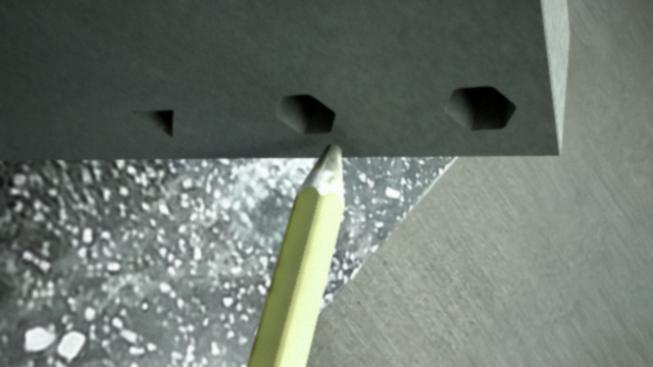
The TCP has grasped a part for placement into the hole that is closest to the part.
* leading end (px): [334, 146]
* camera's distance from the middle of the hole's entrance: 11.7 cm
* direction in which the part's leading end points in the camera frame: [0.22, -0.83, 0.52]
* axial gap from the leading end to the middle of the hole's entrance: 2 mm
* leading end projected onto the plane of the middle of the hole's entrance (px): [337, 134]
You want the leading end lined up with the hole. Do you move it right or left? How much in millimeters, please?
6 mm left
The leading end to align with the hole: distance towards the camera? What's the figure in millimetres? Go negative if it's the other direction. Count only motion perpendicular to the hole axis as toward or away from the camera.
3
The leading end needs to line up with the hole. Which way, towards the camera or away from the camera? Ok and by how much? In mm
3 mm towards
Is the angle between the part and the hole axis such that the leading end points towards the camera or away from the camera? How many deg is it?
1° towards
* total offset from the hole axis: 6 mm
